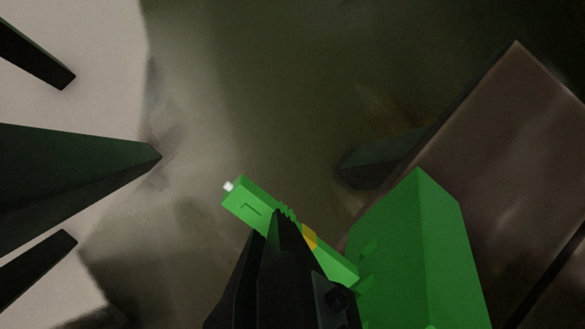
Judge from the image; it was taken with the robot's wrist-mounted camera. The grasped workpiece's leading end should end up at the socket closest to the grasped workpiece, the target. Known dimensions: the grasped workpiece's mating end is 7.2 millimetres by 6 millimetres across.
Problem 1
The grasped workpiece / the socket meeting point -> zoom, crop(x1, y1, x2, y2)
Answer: crop(280, 219, 390, 329)
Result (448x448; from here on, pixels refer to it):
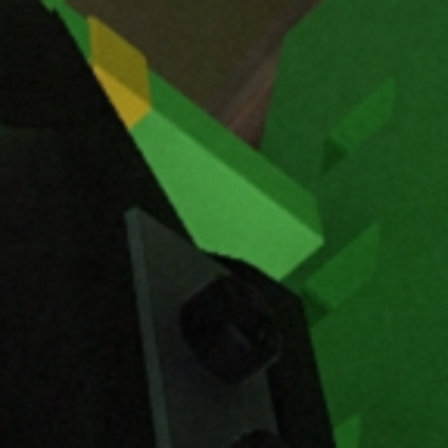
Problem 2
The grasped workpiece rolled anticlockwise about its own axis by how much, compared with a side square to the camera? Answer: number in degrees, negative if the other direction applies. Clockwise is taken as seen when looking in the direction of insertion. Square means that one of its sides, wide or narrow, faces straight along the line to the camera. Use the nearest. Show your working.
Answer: Across its leading end, its midline runs from (258, 273) to (323, 219)
Square to the camera, that would run from (263, 284) to (317, 209)
So it's rolled about 26° clockwise
=> -26
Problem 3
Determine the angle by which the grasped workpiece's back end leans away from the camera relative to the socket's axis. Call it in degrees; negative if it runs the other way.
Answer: -13
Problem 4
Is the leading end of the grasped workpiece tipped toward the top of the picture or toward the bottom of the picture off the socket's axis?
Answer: Up
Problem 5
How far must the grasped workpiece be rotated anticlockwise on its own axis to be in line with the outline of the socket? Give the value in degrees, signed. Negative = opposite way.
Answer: -5
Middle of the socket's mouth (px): (337, 279)
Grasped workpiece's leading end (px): (290, 246)
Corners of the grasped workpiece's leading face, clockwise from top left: (253, 249), (317, 195), (329, 243), (262, 299)
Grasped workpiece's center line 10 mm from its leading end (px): (200, 178)
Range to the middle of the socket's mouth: 15.8 cm
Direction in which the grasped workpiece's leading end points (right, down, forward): [0.74, 0.60, 0.30]
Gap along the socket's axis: 3.9 mm
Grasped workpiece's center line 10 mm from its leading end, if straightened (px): (196, 165)
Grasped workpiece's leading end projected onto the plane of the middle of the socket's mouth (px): (326, 277)
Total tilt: 14°
